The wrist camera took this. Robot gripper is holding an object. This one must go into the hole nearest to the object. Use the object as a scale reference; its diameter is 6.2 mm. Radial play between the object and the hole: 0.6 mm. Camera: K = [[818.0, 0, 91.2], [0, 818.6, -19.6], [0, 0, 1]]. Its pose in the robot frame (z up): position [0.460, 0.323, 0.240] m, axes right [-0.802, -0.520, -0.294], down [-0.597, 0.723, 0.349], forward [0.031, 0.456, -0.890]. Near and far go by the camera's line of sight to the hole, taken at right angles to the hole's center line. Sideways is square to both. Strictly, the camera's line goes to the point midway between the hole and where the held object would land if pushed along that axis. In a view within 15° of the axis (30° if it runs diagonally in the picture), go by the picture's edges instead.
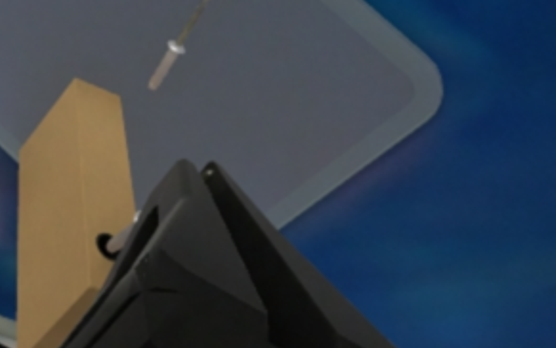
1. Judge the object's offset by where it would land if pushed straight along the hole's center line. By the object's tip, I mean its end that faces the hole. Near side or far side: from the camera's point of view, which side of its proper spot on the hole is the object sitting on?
Near side
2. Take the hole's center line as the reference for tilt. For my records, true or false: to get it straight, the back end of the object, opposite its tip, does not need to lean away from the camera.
False
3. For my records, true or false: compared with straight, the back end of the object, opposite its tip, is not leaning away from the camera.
True
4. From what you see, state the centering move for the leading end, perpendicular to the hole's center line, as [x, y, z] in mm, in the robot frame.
[-0.5, 0.0, -3.0]
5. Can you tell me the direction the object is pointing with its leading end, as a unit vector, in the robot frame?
[0.06, 0.97, -0.23]
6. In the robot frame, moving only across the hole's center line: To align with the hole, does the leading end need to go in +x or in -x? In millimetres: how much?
1 mm -x
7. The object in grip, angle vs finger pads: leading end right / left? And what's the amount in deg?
3° left
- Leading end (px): (109, 248)
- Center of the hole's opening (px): (109, 247)
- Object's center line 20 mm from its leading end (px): (149, 218)
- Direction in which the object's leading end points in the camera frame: [-0.49, 0.59, 0.65]
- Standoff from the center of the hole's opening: 2 mm
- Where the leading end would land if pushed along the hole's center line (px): (105, 253)
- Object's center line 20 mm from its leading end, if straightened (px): (151, 202)
